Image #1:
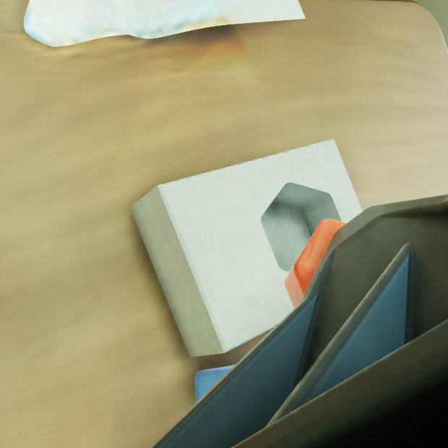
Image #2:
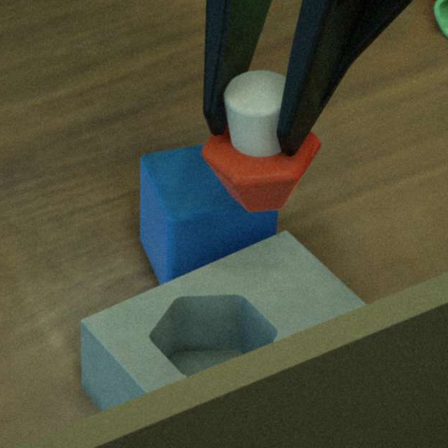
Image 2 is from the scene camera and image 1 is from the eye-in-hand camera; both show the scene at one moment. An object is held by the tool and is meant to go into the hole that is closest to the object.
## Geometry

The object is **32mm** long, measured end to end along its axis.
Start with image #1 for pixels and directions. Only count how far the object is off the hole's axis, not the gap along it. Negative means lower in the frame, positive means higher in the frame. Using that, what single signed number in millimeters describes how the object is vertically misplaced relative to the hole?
-15.3 mm
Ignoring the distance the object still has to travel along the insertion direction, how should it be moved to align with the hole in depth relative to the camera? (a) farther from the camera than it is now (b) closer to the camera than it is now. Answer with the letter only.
a
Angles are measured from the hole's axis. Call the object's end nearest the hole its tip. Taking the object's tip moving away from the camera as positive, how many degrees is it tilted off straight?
-4°
